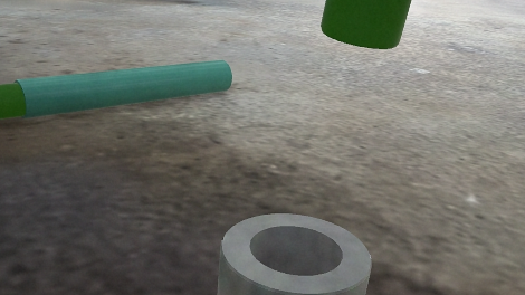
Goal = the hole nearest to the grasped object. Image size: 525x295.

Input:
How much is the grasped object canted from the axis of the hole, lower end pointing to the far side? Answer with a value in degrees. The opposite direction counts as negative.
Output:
3

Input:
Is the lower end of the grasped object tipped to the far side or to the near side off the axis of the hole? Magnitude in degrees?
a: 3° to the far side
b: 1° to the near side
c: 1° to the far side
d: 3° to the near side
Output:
a

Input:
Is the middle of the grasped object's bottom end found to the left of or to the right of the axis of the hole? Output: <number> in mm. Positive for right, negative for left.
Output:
8

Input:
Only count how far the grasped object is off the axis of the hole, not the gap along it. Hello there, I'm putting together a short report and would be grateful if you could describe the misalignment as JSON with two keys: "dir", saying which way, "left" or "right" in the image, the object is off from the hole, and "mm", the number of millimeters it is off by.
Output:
{"dir": "right", "mm": 8}

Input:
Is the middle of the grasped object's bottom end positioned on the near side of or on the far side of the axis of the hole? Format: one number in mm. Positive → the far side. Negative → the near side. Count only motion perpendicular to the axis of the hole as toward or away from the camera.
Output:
21

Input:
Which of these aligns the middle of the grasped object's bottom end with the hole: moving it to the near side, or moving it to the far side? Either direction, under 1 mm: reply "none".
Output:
near side
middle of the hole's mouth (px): (296, 248)
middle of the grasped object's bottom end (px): (359, 37)
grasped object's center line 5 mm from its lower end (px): (364, 16)
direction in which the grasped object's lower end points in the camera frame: [-0.15, 0.85, 0.51]
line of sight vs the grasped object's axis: 77°
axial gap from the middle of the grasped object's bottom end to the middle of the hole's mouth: 51 mm
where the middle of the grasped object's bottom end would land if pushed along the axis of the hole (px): (329, 217)
